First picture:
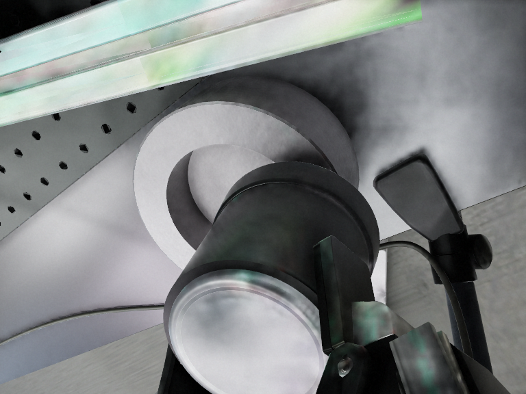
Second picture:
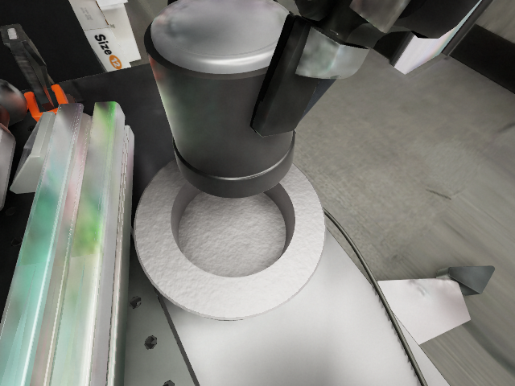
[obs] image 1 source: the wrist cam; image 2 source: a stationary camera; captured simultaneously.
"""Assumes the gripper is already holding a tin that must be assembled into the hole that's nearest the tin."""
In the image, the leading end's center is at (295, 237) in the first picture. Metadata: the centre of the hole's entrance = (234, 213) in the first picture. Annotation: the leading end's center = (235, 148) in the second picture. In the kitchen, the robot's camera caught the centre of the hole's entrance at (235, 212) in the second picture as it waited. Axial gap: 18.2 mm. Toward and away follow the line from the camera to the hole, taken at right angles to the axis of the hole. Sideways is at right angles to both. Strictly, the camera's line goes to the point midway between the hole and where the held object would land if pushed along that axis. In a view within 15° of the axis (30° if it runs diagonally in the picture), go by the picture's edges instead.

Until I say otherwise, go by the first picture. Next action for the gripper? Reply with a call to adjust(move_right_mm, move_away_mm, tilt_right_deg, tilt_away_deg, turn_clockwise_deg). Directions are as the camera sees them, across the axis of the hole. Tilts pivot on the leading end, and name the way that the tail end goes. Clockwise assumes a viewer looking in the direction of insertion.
adjust(-32.5, 18.7, 1, 6, 0)
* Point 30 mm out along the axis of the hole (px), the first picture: (212, 246)
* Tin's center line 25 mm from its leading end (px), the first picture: (283, 267)
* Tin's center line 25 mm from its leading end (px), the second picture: (233, 117)
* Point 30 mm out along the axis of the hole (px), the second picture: (237, 189)
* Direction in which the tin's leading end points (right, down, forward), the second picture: [-0.02, 0.51, 0.86]
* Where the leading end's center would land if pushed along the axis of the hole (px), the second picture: (234, 164)
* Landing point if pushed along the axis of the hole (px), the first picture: (304, 216)

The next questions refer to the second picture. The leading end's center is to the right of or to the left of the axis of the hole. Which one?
Left

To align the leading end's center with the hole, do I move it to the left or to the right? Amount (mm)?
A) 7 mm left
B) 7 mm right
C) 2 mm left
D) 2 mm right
D
